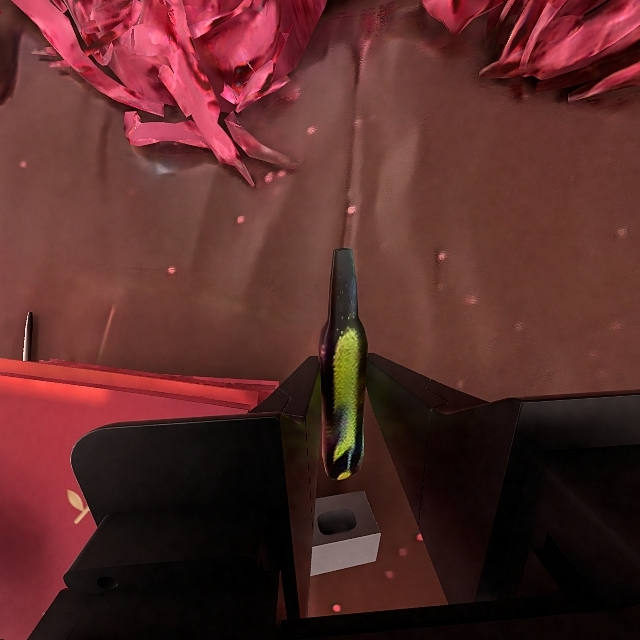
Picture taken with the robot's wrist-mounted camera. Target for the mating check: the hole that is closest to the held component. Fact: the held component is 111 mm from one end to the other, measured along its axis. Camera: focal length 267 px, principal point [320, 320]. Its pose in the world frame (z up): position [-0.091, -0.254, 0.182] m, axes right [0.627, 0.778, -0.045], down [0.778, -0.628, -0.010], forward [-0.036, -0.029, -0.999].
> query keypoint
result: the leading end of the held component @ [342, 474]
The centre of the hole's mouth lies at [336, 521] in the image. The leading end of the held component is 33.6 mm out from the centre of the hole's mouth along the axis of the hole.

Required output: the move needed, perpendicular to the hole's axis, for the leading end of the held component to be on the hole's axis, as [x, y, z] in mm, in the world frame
[-0.4, -0.3, -0.3]
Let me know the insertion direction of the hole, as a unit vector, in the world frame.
[0.69, -0.64, -0.33]
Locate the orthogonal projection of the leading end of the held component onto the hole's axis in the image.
[341, 474]
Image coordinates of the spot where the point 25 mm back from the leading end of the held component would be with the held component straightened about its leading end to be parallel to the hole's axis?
[347, 434]
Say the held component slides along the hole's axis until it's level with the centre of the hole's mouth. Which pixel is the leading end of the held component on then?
[337, 521]
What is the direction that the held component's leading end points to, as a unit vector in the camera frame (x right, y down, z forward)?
[0.03, 0.90, 0.43]
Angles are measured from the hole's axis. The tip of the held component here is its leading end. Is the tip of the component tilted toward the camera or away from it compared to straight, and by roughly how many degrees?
Away from the camera, 7.3°
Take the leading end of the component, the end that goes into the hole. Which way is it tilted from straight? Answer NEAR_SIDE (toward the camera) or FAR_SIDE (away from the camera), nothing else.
FAR_SIDE
